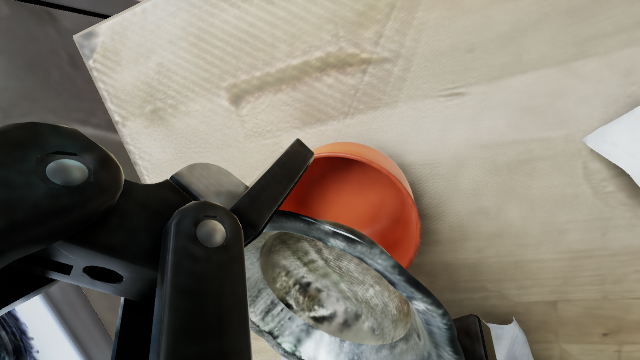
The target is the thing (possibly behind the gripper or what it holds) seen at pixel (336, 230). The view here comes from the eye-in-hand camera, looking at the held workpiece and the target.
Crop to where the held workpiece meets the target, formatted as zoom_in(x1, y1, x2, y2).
zoom_in(190, 10, 540, 360)
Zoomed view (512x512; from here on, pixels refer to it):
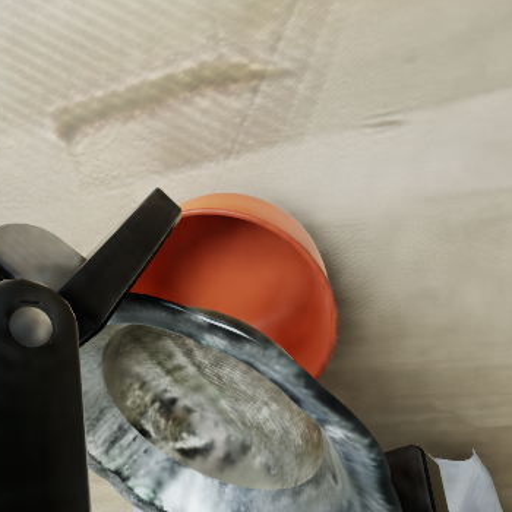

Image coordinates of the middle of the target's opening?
(213, 323)

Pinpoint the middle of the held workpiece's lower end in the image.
(222, 365)

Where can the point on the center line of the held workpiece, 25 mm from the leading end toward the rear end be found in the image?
(186, 440)

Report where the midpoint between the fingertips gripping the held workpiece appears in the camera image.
(280, 322)

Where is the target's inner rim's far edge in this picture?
(188, 406)

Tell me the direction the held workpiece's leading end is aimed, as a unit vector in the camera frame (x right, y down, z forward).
[0.41, -0.51, 0.75]

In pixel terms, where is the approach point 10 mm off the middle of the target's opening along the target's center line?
(207, 340)

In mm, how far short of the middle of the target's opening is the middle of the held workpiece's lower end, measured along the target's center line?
14 mm

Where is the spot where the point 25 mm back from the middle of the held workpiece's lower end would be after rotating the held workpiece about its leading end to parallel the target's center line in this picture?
(205, 430)

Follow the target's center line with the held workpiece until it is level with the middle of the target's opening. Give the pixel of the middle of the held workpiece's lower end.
(229, 339)

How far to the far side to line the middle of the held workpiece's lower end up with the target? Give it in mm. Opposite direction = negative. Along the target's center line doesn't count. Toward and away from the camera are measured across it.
-4

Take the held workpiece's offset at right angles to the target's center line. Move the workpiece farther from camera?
No

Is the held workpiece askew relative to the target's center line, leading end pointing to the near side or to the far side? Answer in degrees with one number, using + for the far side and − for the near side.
-15

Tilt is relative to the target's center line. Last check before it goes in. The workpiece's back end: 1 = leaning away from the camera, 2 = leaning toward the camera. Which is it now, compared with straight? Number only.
1

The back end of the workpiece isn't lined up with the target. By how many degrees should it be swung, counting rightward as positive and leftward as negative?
+8°

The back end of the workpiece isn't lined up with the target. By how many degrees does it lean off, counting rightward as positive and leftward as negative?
-8°
